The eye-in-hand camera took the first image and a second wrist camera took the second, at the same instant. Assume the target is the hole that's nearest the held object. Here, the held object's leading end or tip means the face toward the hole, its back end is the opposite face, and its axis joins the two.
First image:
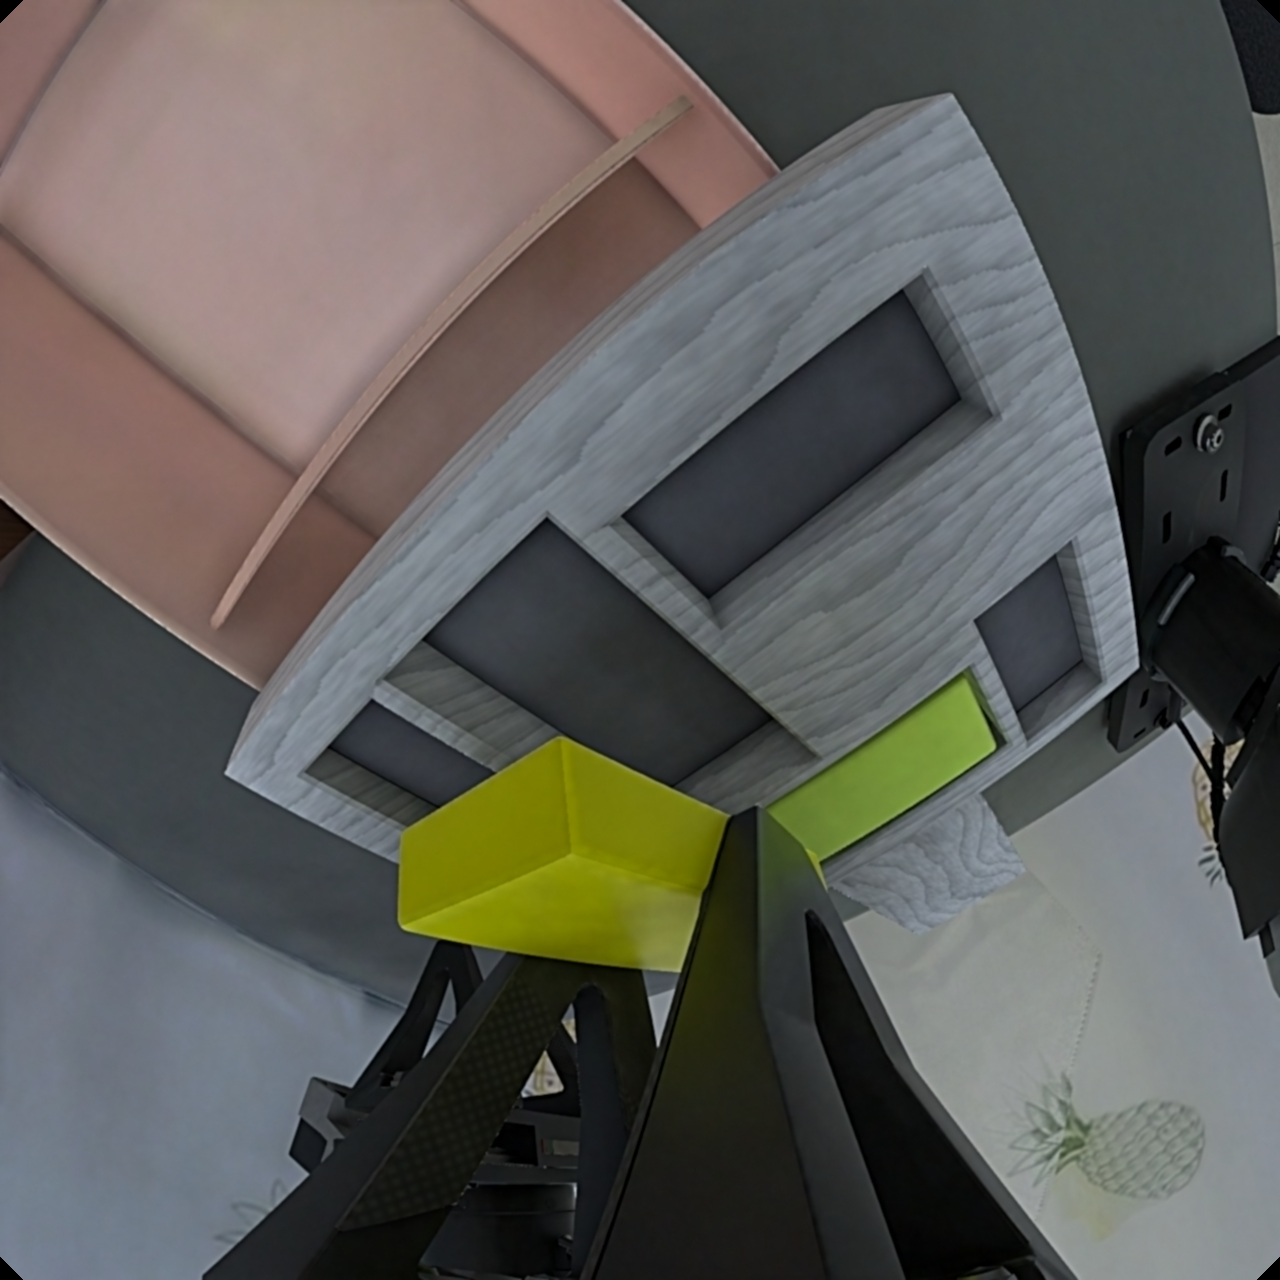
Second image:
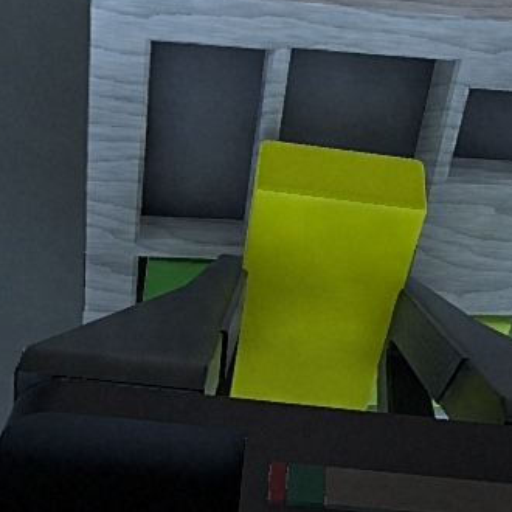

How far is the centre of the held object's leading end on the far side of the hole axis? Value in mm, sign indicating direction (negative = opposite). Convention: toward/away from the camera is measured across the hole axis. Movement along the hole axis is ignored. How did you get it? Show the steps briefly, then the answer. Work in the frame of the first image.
The first image: leading end at (638, 849), hole at (626, 729)
The second image: leading end at (319, 259), hole at (350, 187)
Let g be the gap along the axis, d the offset away from the first image's camera, and s the offset to the right in the first image
s ≈ -1.3 mm
In the first image it looks 16.6 mm out along the axis: 0.72 g + 0.69 d + 0.01 s = 16.6
In the second image it looks -8.5 mm across the axis (right is positive): -0.8 d + 0.6 s = -8.5
Solving: g = 13.8 mm, d = 9.6 mm
Answer: 9.6
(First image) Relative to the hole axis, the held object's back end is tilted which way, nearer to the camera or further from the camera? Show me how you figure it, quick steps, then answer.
If it were straight, the held object would be seen about 57° from end-on
It's seen about 67° from end-on
Its back end leans 67 - 57 = 10° further from the camera, so its leading end points nearer to the camera
Answer: Further
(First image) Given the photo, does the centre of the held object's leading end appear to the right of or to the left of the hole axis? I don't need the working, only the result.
Left
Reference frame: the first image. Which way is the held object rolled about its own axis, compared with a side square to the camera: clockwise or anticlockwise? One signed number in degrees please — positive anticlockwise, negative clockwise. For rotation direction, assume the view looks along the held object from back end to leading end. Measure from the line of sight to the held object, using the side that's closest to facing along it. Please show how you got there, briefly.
Across its leading end, its midline runs from (565, 881) to (725, 808)
Square to the camera, that would run from (536, 863) to (740, 831)
So it's rolled about 36° anticlockwise
Answer: 36
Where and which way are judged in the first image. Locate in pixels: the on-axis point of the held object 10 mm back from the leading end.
(650, 916)
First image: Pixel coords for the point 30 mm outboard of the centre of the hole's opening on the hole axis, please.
(663, 921)
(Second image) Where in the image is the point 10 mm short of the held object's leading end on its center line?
(317, 301)
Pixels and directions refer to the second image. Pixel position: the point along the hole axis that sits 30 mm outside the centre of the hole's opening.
(371, 291)
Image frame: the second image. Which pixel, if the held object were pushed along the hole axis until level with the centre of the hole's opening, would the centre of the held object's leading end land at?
(313, 214)
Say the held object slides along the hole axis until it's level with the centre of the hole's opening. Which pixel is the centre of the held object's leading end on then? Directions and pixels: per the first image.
(625, 774)
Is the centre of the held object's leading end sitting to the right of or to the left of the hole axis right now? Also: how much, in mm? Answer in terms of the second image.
Left, 8.4 mm
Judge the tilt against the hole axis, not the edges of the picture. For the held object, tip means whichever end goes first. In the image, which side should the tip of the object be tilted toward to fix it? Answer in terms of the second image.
Left
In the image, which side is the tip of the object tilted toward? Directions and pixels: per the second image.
Right
